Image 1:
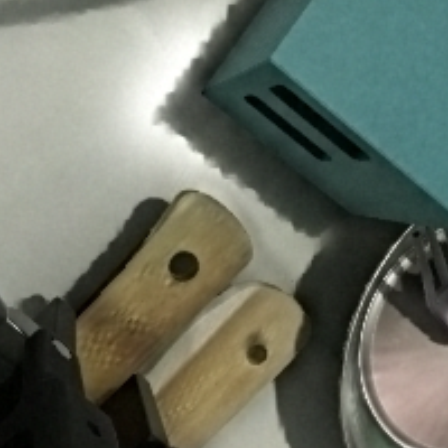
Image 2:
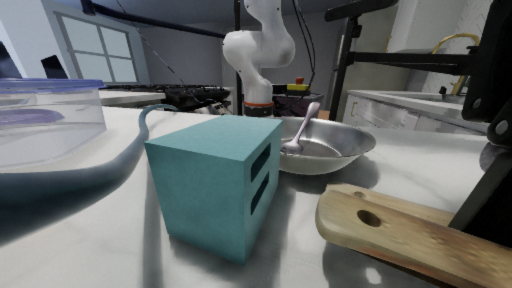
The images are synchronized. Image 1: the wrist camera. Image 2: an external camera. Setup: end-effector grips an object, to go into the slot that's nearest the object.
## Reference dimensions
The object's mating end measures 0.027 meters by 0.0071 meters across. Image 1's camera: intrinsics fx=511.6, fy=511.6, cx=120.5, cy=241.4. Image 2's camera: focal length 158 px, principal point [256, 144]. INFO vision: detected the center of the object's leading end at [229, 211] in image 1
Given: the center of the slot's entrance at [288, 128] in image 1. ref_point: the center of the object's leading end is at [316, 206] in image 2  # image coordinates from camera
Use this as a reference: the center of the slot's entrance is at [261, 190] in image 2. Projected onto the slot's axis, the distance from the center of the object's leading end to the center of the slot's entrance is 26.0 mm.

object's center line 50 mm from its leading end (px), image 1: [102, 342]
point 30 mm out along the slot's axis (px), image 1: [220, 222]
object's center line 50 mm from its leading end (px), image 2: [478, 268]
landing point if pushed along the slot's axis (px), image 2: [261, 192]
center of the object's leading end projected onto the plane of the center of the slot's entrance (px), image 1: [287, 132]
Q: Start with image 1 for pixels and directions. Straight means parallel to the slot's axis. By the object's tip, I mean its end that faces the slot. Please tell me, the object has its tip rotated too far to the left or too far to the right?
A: Too far to the right.
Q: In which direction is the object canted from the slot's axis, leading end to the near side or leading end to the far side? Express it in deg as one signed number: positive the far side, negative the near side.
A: 0
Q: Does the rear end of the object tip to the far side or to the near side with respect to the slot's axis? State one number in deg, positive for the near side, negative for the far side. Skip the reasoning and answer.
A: 0
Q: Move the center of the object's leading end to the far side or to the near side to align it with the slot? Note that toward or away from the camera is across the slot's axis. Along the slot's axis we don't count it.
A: near side
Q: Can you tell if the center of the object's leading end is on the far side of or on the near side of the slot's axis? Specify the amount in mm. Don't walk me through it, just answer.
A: far side, 2.7 mm
